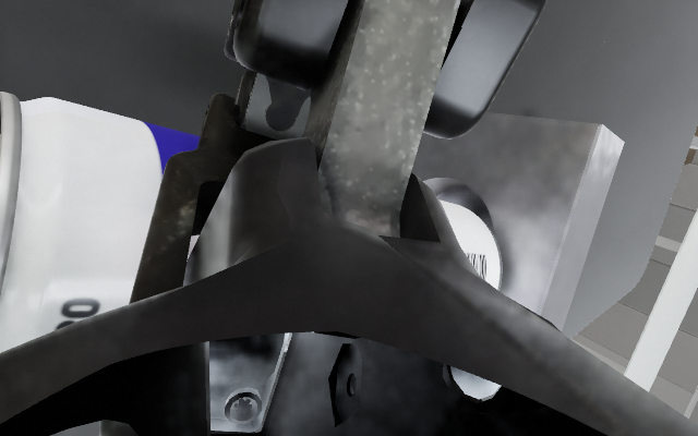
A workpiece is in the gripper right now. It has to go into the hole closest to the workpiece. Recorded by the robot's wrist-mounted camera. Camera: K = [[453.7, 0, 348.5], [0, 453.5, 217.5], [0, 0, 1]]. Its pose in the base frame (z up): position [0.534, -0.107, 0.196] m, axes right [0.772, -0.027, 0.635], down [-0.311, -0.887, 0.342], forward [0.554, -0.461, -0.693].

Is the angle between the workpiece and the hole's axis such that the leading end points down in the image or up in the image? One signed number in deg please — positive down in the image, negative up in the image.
1
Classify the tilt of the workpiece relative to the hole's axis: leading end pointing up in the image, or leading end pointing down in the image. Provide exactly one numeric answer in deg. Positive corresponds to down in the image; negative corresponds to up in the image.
1
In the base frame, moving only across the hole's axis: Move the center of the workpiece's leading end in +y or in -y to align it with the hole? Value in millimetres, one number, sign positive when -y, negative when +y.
-8.0
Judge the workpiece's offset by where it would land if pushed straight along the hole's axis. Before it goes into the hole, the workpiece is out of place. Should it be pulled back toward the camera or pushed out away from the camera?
Pushed out
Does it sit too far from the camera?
No.
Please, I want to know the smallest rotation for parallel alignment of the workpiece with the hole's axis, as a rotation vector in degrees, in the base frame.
[1, 1, 0]
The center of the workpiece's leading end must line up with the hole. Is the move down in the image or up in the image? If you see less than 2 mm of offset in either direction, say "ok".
up
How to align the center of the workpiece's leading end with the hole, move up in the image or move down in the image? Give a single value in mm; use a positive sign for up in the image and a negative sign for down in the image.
12.3
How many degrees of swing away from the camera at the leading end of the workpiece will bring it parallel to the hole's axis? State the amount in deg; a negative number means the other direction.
1
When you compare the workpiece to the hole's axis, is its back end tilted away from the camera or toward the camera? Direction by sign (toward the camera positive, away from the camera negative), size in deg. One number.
-1
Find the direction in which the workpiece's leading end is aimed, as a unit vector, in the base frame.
[0.89, -0.45, 0.02]
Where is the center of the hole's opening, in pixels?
(433, 241)
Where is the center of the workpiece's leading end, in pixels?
(444, 268)
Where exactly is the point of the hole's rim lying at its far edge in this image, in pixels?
(384, 238)
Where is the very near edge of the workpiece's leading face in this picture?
(502, 276)
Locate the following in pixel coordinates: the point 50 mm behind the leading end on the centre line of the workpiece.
(369, 262)
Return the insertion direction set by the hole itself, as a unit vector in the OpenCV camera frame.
[0.71, 0.11, 0.70]
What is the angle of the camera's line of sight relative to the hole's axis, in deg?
35°
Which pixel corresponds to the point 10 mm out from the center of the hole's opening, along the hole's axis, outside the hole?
(421, 239)
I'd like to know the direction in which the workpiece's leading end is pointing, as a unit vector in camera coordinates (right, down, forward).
[0.72, 0.13, 0.68]
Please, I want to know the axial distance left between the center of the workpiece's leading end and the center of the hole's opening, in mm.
2.7 mm
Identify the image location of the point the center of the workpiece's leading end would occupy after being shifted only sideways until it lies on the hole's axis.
(430, 241)
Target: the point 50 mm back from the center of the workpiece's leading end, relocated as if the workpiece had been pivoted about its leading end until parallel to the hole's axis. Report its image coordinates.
(370, 264)
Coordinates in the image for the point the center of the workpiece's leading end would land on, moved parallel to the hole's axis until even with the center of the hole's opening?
(447, 269)
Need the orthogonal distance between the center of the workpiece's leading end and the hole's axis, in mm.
15.0 mm
